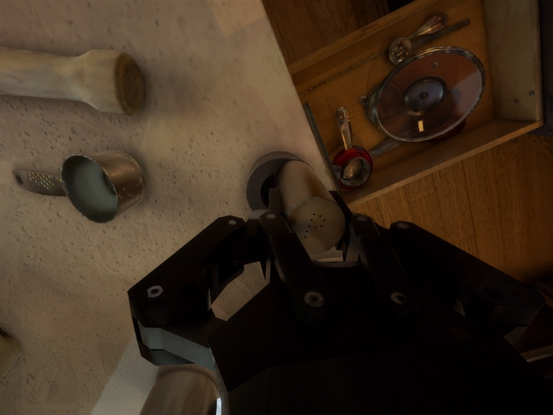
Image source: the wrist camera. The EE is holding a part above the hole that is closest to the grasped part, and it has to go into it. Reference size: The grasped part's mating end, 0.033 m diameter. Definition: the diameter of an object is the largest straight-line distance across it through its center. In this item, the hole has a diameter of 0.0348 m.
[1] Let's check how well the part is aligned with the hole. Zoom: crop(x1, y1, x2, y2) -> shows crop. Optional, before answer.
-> crop(220, 100, 370, 250)
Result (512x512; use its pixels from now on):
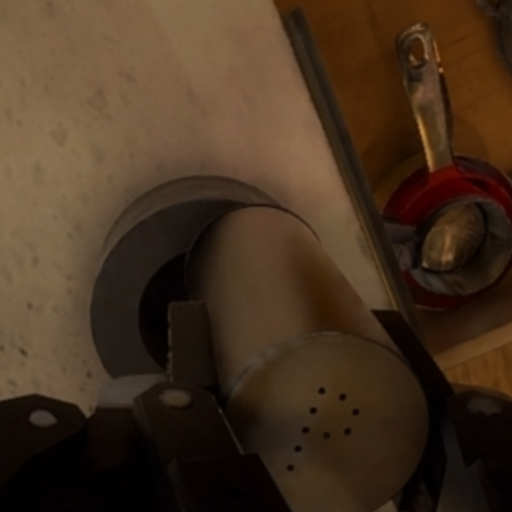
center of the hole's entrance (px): (210, 318)
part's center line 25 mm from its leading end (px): (270, 309)
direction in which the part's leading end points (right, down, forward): [-0.06, -0.39, 0.92]
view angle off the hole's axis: 20°
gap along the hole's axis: 2.4 mm
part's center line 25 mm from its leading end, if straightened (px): (269, 310)
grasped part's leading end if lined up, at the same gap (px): (211, 322)
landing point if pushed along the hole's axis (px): (254, 270)
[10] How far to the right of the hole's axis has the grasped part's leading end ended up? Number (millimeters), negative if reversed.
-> 12.7
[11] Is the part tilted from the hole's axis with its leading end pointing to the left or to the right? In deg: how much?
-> left, 1°
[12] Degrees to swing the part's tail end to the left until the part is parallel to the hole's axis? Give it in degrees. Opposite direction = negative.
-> 1
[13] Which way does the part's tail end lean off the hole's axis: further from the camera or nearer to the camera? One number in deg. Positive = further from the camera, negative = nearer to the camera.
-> 0
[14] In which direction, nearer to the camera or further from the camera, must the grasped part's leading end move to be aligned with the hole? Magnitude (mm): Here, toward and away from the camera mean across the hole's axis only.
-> further, 8.4 mm
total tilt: 1°
